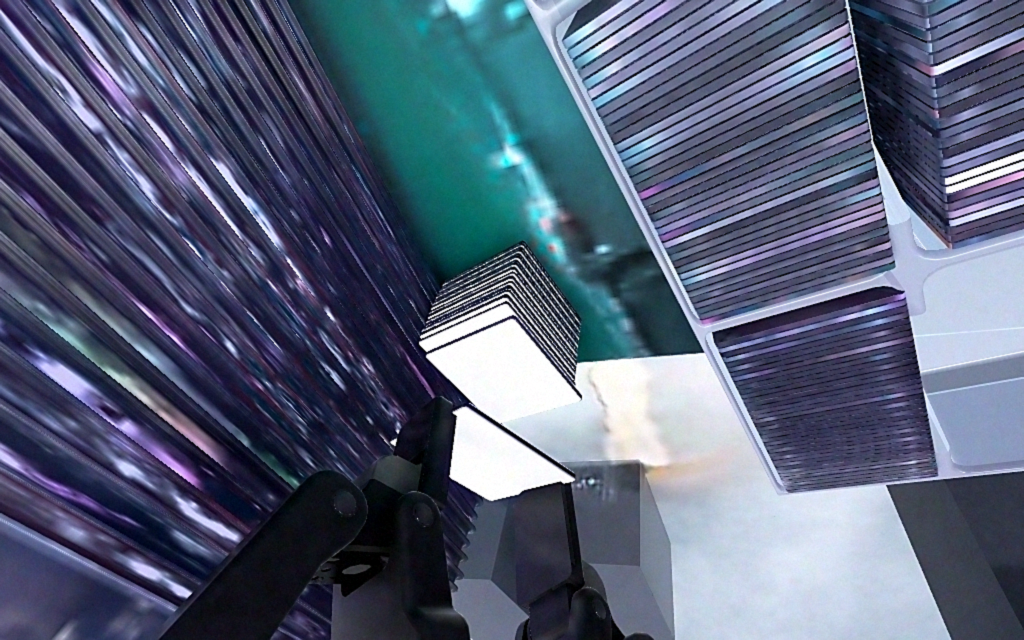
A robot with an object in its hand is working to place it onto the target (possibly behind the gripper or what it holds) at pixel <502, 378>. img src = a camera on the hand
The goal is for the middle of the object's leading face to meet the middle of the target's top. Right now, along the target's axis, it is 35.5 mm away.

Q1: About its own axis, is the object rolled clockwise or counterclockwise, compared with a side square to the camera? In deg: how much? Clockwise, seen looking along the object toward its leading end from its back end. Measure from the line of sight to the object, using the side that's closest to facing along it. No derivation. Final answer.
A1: Clockwise, 32°
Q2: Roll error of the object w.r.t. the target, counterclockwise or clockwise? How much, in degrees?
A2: Counterclockwise, 11°
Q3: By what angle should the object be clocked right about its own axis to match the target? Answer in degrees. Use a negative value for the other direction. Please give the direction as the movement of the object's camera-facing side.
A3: 11
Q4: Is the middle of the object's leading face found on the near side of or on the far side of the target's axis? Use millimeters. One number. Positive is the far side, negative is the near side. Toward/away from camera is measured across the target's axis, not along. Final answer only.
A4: -0.1
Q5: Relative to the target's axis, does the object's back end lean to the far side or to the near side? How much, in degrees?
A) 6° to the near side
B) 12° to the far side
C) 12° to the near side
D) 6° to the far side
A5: D
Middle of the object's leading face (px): (481, 455)
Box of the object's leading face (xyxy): [391, 400, 577, 495]
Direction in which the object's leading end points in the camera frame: [0.22, -0.71, 0.66]
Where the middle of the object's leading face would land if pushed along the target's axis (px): (504, 378)
